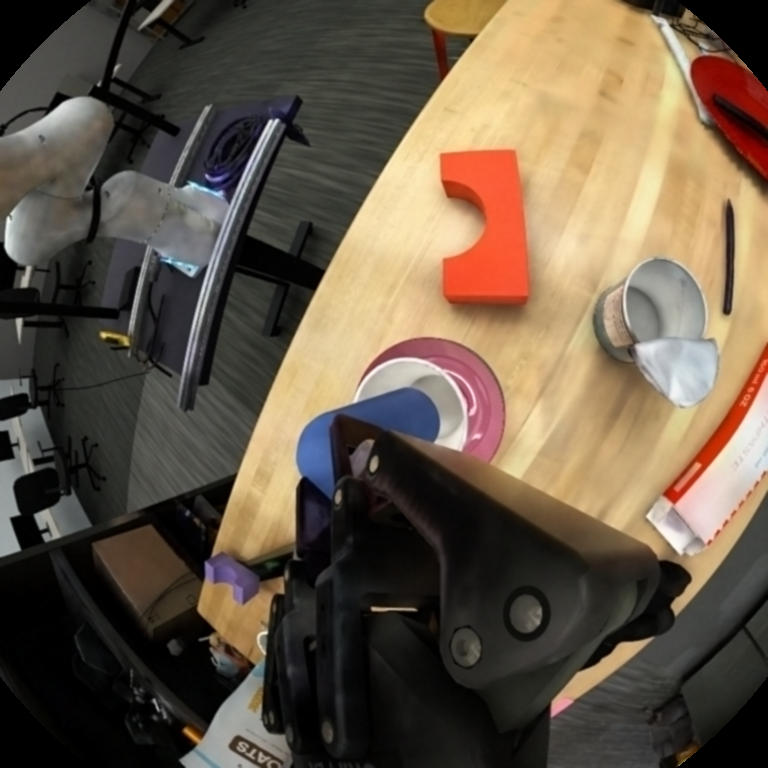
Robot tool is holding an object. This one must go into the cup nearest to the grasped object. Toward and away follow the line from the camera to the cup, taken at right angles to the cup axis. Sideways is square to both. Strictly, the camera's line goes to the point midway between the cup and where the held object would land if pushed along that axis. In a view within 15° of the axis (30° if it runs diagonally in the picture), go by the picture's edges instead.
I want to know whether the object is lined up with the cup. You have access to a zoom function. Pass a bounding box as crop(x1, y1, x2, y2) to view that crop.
crop(320, 300, 540, 520)
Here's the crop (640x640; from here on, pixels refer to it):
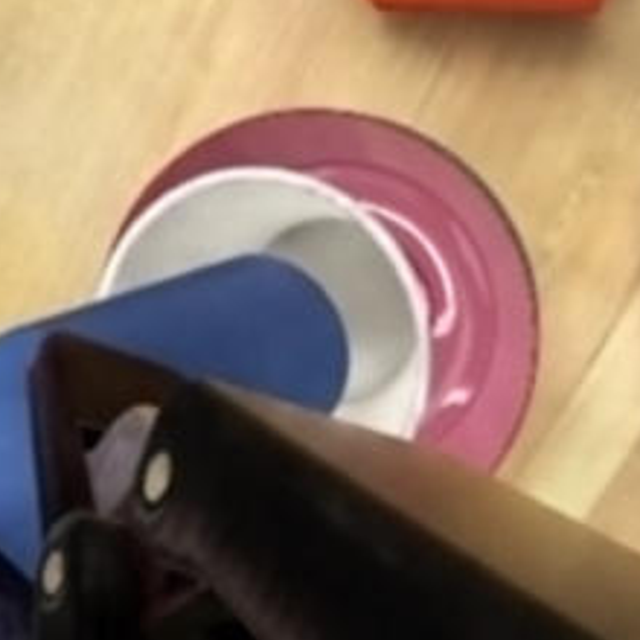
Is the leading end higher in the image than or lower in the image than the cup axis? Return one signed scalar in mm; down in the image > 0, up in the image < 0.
0
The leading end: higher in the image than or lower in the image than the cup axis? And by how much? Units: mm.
0 mm
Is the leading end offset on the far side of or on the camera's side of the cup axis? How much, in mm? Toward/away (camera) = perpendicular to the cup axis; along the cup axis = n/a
6 mm to the camera's side
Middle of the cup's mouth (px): (252, 357)
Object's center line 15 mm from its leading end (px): (227, 367)
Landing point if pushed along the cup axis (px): (273, 342)
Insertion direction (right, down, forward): [0.34, -0.04, 0.94]
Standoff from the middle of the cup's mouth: 12 mm
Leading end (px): (258, 351)
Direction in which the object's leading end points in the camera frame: [0.45, -0.11, 0.88]
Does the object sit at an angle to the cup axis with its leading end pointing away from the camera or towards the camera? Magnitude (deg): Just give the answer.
8.3° towards
